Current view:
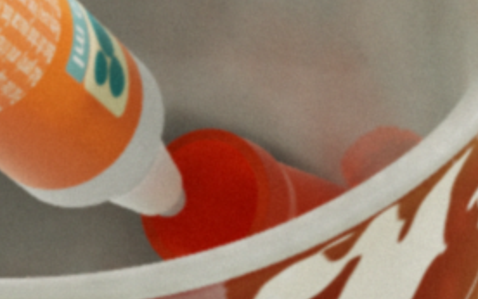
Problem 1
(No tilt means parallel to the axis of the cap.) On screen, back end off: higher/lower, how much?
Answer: Higher, 11°
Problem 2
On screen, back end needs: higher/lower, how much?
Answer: Lower, 11°
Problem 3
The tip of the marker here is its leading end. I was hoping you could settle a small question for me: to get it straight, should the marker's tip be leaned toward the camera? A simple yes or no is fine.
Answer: Yes
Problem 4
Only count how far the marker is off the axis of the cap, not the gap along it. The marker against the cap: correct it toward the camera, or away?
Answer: toward the camera
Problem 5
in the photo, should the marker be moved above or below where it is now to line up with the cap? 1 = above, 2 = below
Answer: 1
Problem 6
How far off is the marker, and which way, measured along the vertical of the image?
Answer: 1 mm toward the bottom
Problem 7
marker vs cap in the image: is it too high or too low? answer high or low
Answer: low
